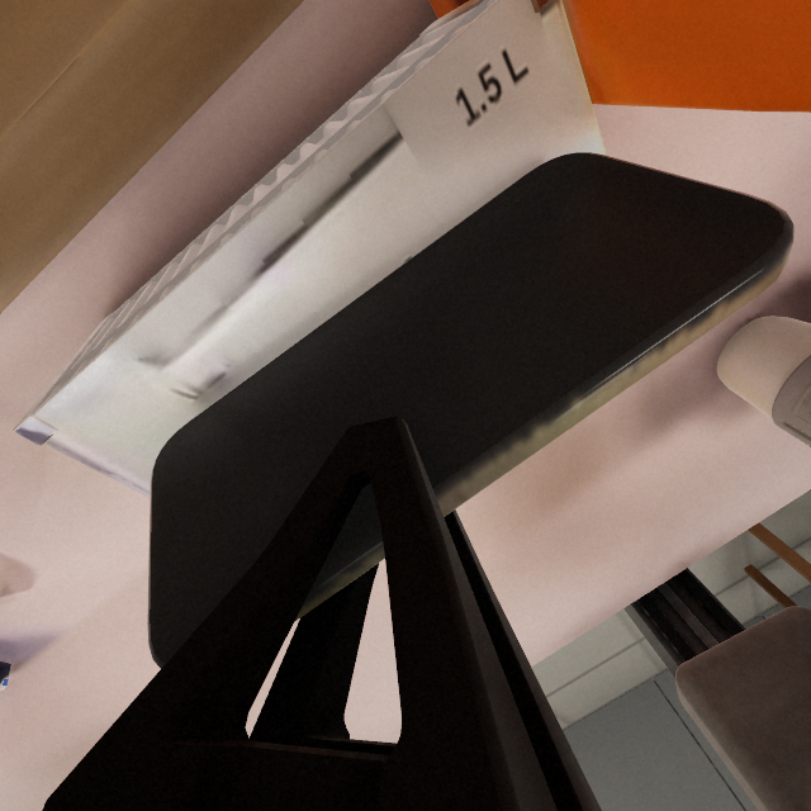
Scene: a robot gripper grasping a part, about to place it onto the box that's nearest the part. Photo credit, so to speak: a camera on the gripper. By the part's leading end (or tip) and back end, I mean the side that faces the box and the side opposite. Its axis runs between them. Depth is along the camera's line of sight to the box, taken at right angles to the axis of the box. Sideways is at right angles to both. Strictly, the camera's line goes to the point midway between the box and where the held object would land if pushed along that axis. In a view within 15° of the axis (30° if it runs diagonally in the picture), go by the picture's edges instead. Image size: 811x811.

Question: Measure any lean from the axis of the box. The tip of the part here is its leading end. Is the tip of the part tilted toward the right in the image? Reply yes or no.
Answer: no
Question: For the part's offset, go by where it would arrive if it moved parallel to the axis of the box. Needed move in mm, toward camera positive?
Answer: -10 mm
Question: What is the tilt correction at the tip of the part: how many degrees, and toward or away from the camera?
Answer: 9° away from the camera
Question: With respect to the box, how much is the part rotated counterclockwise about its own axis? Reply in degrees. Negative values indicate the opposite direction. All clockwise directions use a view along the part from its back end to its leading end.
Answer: -5
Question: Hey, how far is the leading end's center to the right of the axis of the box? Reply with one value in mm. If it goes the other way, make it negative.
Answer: 5
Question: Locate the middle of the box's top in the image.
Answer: (356, 333)
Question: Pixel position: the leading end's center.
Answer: (360, 309)
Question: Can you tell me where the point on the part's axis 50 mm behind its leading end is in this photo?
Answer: (425, 399)
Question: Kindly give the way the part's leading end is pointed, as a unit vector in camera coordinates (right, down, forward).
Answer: [-0.40, -0.60, 0.69]
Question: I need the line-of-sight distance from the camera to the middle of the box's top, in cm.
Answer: 15.4 cm
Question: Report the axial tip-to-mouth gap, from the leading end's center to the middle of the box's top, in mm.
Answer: 7 mm
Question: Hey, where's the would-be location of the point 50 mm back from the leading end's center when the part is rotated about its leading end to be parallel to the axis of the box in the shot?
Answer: (399, 383)
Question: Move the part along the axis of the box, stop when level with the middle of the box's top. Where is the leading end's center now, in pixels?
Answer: (356, 302)
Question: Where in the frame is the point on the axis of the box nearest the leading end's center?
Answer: (359, 341)
